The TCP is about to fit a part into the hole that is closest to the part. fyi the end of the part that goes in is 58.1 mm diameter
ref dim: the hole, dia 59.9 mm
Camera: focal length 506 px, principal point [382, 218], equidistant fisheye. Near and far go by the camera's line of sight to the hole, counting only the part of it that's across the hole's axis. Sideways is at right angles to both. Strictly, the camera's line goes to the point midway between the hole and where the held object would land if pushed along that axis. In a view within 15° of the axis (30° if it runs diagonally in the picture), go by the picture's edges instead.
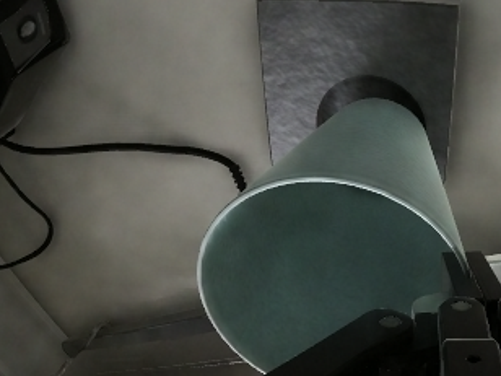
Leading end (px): [375, 147]
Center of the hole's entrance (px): [370, 128]
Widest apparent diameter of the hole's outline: 112 px
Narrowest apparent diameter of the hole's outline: 99 px
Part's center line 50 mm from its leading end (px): [363, 190]
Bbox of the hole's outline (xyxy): [316, 75, 426, 176]
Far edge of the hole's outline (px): [350, 171]
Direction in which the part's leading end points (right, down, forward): [0.10, -0.50, 0.86]
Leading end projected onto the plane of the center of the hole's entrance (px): [377, 143]
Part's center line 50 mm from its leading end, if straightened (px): [353, 198]

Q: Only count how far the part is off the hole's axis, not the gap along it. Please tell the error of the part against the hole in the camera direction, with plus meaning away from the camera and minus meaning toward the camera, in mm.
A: +6.6 mm

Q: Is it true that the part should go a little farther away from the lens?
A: No

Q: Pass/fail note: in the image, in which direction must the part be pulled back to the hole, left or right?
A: Left

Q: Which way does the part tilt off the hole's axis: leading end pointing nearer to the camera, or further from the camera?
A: Further

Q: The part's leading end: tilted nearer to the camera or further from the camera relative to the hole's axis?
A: Further

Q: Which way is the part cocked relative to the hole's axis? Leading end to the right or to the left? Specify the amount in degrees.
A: Left, 3°

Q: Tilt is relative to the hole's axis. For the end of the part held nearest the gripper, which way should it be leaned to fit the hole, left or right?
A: left
